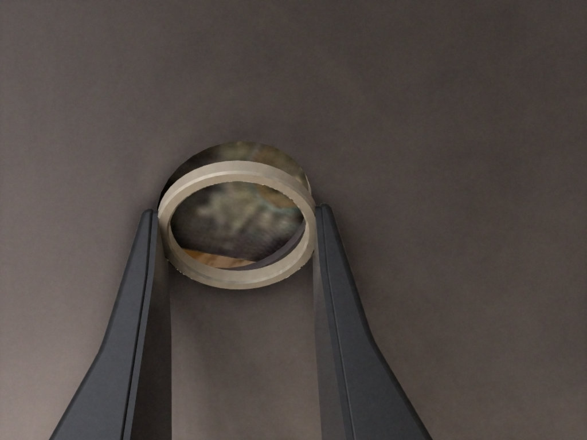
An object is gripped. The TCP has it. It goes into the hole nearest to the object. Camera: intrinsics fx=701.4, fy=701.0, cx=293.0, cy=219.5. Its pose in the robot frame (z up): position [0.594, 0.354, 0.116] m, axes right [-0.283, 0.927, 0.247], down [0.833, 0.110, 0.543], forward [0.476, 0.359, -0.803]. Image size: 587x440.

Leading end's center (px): (238, 223)
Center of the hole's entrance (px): (236, 211)
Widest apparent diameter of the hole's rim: 158 px
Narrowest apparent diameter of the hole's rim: 129 px
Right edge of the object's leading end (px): (317, 209)
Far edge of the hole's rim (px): (255, 269)
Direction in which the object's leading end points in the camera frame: [-0.05, -0.68, 0.74]
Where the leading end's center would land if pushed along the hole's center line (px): (234, 211)
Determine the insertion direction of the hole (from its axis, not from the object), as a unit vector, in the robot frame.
[0.00, 0.00, -1.00]
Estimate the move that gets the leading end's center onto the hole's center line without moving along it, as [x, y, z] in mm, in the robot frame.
[0.0, 0.4, 0.0]
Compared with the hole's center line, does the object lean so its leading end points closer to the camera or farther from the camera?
Closer
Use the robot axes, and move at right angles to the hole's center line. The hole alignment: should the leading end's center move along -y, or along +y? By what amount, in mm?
0 mm
